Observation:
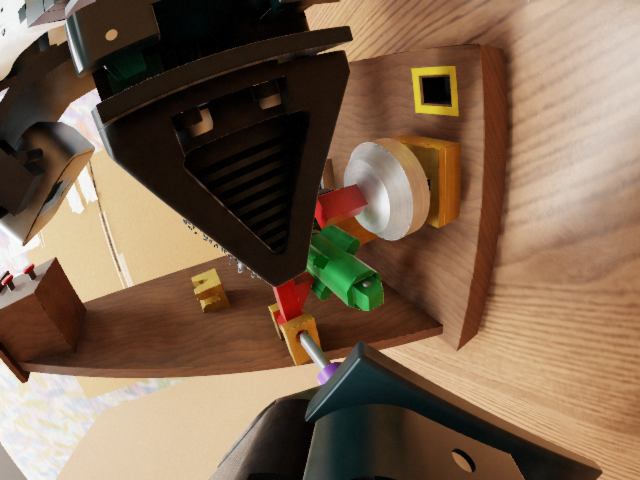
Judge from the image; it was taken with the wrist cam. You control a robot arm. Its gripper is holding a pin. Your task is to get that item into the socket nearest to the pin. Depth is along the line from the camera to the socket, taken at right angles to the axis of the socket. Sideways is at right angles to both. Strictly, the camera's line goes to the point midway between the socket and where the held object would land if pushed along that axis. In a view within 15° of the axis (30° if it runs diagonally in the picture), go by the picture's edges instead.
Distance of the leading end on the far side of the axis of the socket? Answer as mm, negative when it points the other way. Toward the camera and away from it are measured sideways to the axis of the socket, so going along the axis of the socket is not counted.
-2.6

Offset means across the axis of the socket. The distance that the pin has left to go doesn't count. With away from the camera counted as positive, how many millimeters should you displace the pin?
2.6 mm

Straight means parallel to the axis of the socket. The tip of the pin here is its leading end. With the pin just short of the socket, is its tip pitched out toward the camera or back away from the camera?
Out toward the camera

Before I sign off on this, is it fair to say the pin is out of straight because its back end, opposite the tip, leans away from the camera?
Yes

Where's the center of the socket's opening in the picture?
(302, 335)

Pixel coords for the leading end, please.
(302, 334)

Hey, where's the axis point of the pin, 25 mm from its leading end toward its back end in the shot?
(330, 371)

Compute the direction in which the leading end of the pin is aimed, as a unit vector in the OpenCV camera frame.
[-0.51, -0.45, 0.73]

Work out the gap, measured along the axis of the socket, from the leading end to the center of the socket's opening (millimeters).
1.8 mm

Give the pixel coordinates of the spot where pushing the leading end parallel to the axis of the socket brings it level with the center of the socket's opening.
(300, 332)

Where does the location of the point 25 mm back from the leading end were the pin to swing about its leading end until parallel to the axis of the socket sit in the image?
(328, 368)

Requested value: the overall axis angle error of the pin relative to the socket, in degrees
7 deg
